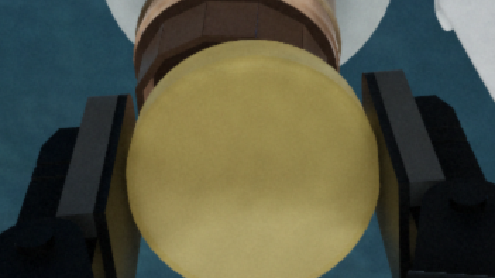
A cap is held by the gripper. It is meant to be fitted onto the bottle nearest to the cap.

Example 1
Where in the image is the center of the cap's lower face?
[252, 152]

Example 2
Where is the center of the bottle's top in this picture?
[232, 110]

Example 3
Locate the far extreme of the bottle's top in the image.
[226, 177]

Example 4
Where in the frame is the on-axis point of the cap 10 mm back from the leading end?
[254, 174]

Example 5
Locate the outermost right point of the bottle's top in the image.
[327, 118]

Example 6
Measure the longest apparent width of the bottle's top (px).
194

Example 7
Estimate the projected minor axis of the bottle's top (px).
142

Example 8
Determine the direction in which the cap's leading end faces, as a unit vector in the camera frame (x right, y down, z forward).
[-0.09, -0.27, 0.96]

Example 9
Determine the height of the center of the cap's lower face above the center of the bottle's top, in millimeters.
10.5

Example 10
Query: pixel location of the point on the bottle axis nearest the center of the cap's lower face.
[227, 152]

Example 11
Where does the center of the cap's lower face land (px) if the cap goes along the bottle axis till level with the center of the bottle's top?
[255, 110]

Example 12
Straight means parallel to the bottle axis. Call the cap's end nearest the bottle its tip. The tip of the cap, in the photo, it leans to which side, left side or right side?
left

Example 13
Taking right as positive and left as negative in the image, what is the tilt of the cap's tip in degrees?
-3°

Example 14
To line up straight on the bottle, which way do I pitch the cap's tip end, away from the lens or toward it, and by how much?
Toward the lens, 25°

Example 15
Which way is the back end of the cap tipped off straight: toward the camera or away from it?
The back end is tipped toward the camera.

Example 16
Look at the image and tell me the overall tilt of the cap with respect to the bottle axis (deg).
25
